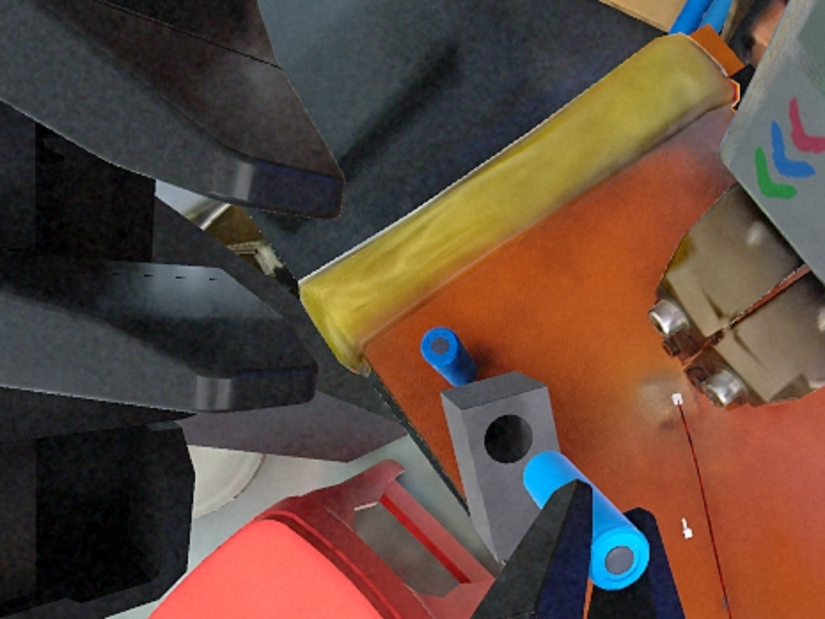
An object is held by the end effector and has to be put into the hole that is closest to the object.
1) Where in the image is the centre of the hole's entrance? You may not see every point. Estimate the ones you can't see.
(508, 439)

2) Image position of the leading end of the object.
(546, 474)

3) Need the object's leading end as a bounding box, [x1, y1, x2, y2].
[522, 450, 570, 497]

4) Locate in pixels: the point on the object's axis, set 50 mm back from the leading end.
(620, 561)

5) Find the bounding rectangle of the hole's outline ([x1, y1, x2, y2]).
[484, 414, 532, 463]

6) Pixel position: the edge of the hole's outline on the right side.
(532, 436)

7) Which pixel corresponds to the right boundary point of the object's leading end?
(570, 471)

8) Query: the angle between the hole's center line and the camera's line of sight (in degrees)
22.7 degrees

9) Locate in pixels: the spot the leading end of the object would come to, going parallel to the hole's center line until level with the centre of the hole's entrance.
(521, 452)

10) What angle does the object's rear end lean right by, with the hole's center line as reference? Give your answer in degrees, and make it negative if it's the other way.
-3.5

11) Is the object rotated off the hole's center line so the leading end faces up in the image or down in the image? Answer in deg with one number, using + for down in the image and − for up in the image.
-3.3

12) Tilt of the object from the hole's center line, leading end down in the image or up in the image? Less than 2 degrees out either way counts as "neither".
up

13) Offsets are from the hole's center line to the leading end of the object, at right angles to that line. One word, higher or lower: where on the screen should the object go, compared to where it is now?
higher

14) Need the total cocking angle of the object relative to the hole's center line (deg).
4.8 degrees
